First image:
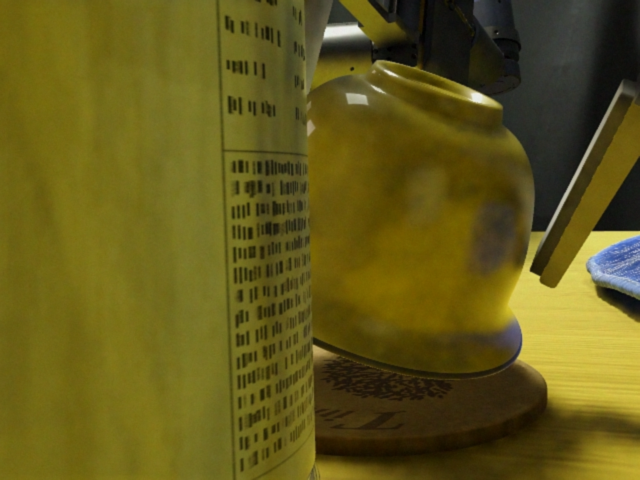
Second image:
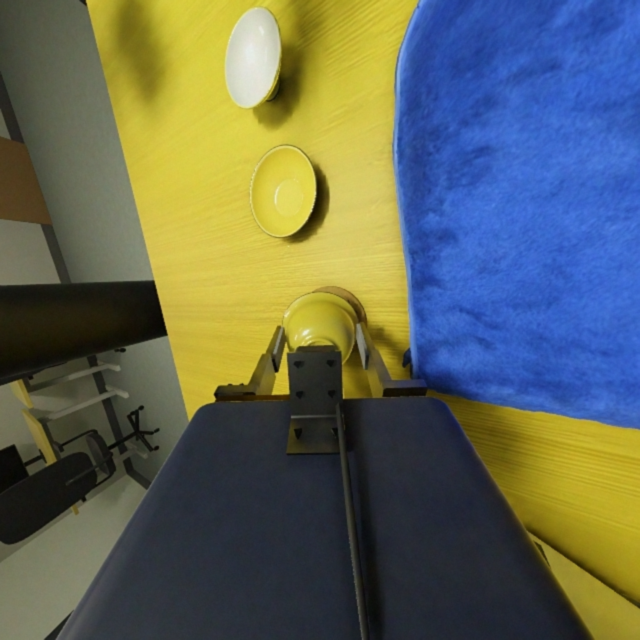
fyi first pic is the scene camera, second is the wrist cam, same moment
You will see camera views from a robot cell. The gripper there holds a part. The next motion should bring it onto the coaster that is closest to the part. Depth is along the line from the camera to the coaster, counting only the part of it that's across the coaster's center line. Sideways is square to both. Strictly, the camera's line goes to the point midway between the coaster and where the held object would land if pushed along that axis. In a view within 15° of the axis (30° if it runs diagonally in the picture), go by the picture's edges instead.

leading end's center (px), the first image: x=363, y=277
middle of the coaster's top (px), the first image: x=368, y=373
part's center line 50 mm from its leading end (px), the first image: x=431, y=106
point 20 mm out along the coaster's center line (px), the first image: x=367, y=303
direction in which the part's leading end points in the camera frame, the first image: [-0.31, 0.87, 0.37]
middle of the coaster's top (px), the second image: x=330, y=323
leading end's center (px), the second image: x=320, y=328
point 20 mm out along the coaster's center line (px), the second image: x=323, y=326
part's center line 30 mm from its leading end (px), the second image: x=320, y=341
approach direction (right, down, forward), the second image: [0.44, -0.22, 0.87]
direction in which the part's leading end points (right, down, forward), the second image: [0.02, -0.40, 0.92]
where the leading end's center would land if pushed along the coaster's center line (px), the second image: x=329, y=323
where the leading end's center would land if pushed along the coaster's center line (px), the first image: x=365, y=373
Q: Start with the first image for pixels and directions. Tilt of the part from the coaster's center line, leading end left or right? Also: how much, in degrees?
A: left, 21°
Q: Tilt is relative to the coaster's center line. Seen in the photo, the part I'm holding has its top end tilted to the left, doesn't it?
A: No
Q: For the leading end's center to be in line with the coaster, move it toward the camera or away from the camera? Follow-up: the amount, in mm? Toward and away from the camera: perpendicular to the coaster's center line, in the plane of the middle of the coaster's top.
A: away, 0.1 mm
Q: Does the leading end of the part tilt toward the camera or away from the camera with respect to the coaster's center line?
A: away
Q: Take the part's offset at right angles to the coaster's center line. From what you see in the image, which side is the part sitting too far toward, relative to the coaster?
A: The left
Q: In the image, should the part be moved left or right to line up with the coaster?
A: Right
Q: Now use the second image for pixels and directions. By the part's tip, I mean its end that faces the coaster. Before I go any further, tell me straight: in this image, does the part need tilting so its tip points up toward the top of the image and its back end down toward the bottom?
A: No
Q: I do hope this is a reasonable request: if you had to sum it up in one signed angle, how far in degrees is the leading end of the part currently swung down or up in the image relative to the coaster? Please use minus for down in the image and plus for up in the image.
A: +22°
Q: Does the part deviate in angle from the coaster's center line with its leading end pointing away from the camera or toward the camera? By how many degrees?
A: away, 16°
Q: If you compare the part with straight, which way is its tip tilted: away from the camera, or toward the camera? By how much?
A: Away from the camera, 16 degrees
